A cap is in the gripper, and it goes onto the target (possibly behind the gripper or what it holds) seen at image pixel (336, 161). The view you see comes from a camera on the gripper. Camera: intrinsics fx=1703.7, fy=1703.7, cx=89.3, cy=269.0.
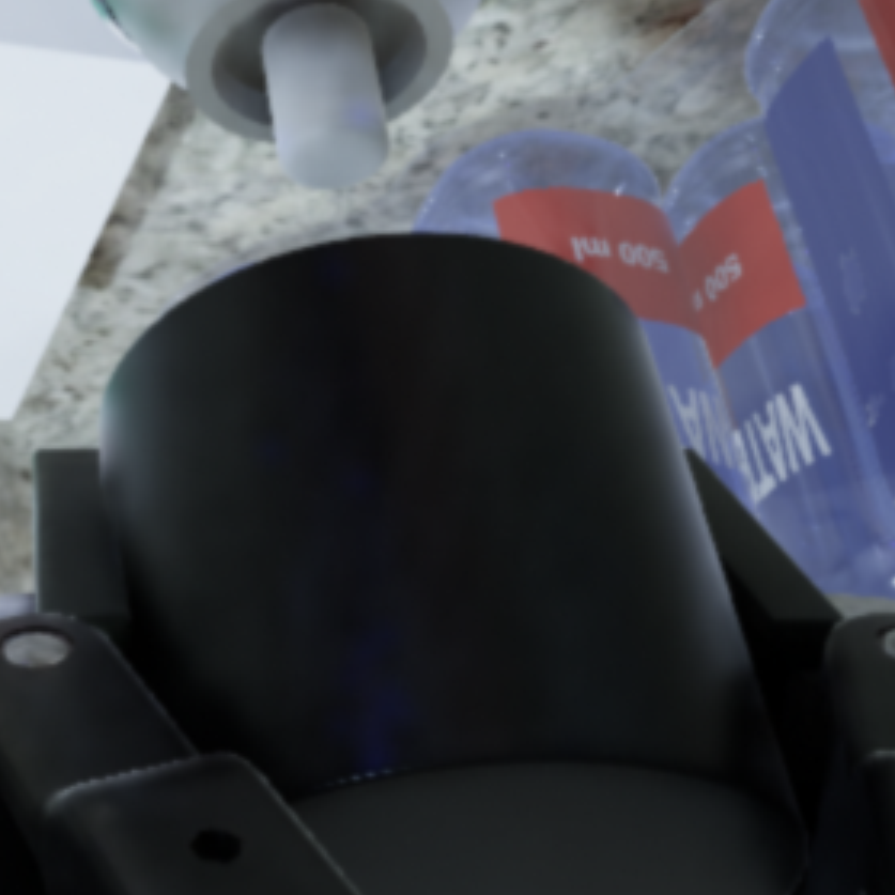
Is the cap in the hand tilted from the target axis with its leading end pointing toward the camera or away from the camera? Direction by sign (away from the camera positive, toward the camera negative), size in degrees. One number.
8

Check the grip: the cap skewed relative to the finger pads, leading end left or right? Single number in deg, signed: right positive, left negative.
-1

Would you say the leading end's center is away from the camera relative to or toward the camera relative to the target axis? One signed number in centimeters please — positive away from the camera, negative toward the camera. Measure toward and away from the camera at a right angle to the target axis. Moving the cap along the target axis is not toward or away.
-0.49

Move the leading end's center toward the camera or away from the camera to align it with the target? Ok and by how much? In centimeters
away, 0.49 cm
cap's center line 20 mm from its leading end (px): (405, 603)
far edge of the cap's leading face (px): (397, 555)
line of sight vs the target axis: 54°
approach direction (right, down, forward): [-0.06, -0.83, 0.55]
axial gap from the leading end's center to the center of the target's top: 3.32 cm
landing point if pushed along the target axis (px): (323, 136)
